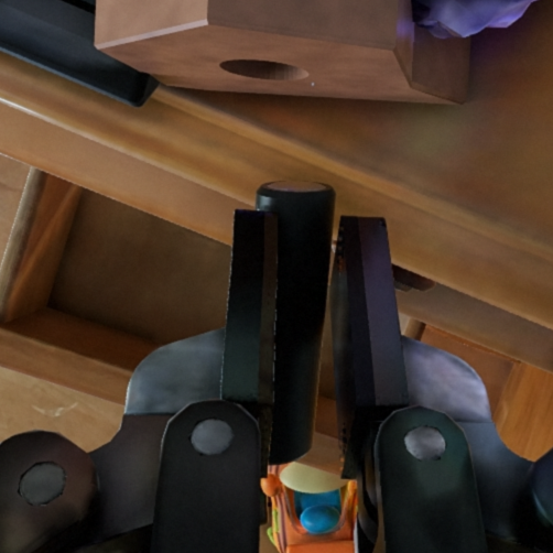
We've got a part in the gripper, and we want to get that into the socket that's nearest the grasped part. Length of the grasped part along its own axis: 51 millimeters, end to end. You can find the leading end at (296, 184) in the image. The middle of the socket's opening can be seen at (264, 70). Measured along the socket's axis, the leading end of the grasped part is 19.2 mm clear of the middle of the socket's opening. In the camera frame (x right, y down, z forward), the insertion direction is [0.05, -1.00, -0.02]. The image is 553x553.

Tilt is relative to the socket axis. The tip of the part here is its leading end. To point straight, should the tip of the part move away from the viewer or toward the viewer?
away
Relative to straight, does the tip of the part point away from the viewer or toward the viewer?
toward
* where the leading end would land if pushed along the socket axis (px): (302, 70)
